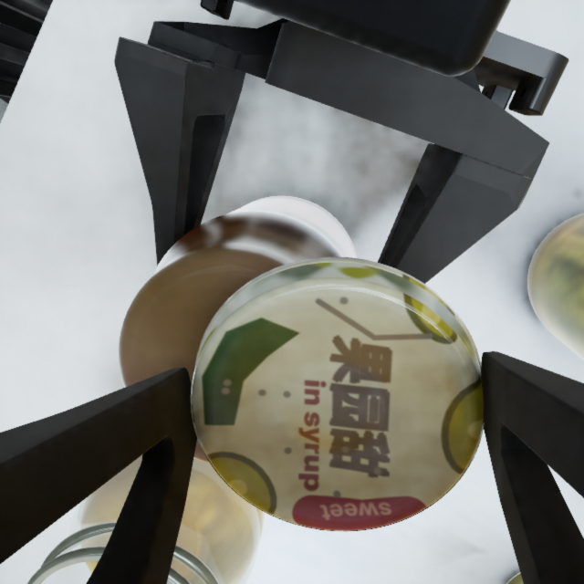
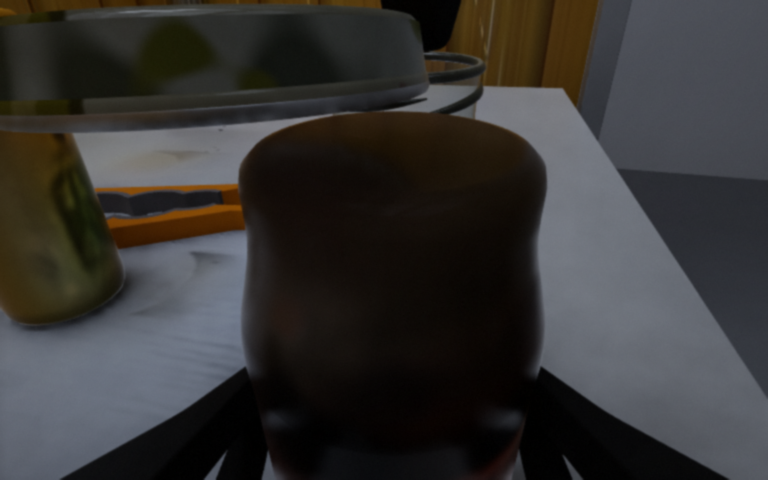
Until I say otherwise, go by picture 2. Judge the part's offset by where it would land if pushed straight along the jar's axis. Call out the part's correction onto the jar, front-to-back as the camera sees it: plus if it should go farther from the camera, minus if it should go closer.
+3 mm

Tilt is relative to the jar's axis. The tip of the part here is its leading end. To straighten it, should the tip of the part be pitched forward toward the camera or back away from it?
The tip should be pitched back away from the camera.

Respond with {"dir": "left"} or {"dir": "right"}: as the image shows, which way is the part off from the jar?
{"dir": "left"}

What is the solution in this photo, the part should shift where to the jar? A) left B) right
B
